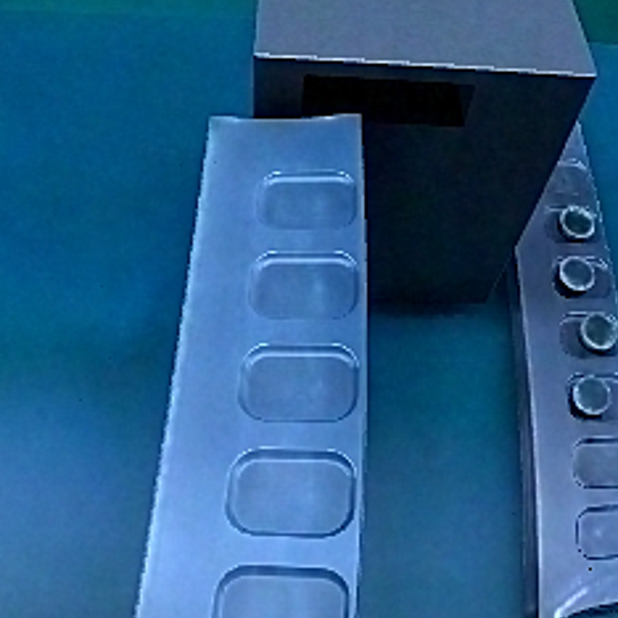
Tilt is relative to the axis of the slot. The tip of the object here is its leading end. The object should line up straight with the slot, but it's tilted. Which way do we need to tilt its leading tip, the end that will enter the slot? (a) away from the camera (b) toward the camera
b
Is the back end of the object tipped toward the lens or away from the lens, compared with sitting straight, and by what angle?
Toward the lens, 2.4°
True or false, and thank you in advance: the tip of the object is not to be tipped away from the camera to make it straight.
True
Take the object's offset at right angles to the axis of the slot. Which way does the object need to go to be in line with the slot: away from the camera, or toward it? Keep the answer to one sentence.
It needs to go toward the camera.
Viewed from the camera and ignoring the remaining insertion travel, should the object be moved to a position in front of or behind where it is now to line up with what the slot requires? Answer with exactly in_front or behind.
in_front
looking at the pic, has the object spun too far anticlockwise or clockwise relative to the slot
anticlockwise
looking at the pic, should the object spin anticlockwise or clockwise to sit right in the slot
clockwise
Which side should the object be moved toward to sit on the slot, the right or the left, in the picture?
right
